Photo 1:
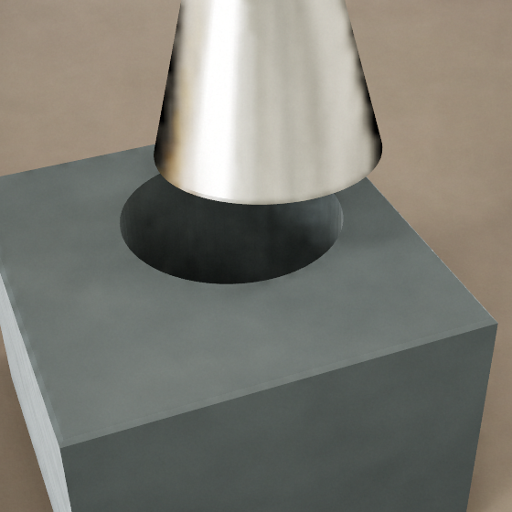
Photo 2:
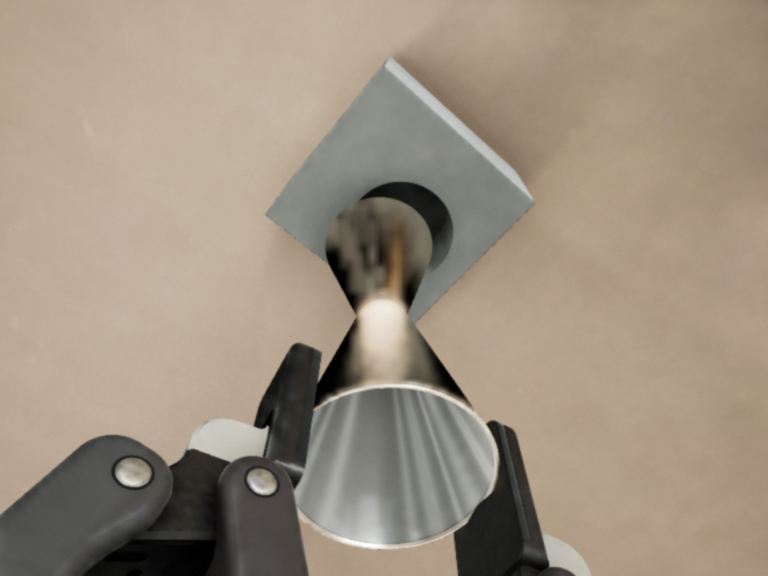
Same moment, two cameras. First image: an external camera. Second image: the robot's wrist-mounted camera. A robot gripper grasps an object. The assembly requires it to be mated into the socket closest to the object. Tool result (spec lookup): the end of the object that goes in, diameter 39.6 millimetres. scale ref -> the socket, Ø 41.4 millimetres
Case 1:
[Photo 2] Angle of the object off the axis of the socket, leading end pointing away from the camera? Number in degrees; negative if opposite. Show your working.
If it were straight, the object would be seen about 21° from end-on
It's seen about 24° from end-on
Its tail end leans 24 - 21 = 3° away from the camera, so its leading end points towards the camera
Answer: -3

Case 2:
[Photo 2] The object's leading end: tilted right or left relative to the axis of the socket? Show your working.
Leading end at [379, 247]
50 mm back along its center line: [382, 316]
If it were straight, that would be at [370, 305]
The difference has a component of 12.2 px right
At about 3.34 px/mm, that's 12.2 / 3.34 = 3.7 mm
Its tail end leans asin(3.7 / 50) = 4° that way, so its leading end points left
Answer: left

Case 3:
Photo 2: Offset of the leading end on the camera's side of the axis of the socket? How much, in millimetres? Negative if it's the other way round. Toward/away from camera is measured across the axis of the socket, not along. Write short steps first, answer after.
Photo 2: leading end at [379, 247], socket at [400, 233]
Photo 1: leading end at [267, 151], socket at [231, 215]
Let g be the gap along the axis, d the offset away from photo 2's camera, and s the offset to the right in photo 2
s ≈ -7.6 mm
In photo 2 it looks 5.6 mm out along the axis: 0.33 g + 0.94 d + 0.04 s = 5.6
In photo 1 it looks 10.9 mm out along the axis: 0.83 g + 0.46 d + 0.32 s = 10.9
Solving: g = 15.6 mm, d = 0.8 mm
Answer: -0.8
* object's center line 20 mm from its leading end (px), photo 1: [263, 39]
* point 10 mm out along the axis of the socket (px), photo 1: [229, 169]
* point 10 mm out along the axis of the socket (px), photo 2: [399, 242]
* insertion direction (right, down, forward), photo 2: [0.04, -0.41, 0.91]
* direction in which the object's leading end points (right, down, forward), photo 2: [-0.03, -0.47, 0.88]
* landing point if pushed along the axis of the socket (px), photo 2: [380, 233]
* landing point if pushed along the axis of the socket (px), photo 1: [268, 225]

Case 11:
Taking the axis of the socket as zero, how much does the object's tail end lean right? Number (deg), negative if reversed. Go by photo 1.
-1
